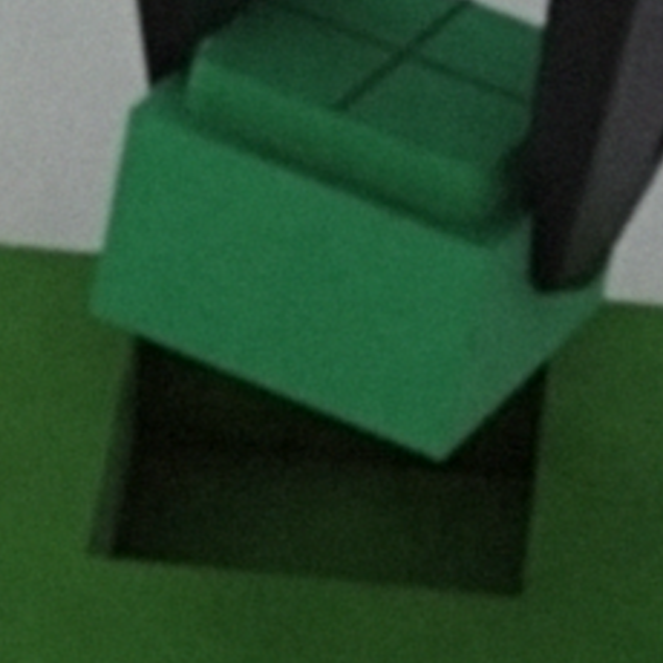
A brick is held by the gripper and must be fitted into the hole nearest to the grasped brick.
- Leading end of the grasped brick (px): (349, 309)
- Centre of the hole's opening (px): (323, 447)
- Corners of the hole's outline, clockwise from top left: (137, 306), (551, 344), (521, 597), (85, 556)
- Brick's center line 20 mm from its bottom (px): (395, 96)
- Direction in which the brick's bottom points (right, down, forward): [-0.17, 0.86, 0.49]
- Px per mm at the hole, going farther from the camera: 7.3
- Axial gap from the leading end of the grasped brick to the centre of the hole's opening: 11.7 mm
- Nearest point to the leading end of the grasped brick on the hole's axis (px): (330, 331)
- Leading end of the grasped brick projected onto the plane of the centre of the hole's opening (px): (342, 425)
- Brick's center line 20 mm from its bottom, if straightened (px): (360, 103)
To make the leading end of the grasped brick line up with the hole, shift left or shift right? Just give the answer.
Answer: Left
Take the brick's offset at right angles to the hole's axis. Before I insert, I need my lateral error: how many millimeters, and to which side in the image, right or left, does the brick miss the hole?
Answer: 1.4 mm, right
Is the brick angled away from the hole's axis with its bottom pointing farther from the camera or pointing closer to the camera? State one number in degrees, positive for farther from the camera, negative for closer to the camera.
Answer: -5
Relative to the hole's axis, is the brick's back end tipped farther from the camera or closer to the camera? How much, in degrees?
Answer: Farther, 5°
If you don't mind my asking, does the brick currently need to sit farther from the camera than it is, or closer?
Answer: closer
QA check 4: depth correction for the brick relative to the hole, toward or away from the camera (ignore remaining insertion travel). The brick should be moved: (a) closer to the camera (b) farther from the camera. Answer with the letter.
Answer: a
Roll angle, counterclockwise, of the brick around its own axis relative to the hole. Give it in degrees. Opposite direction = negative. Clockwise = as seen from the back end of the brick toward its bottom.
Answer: -21
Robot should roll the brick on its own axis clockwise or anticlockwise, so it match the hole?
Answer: anticlockwise
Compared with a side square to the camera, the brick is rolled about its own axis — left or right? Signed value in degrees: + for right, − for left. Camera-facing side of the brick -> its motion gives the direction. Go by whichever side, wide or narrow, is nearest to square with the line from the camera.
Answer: -20
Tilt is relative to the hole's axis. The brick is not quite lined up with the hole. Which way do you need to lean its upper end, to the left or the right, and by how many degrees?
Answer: To the left, 8°
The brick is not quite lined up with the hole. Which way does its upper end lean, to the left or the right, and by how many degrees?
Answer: To the right, 8°
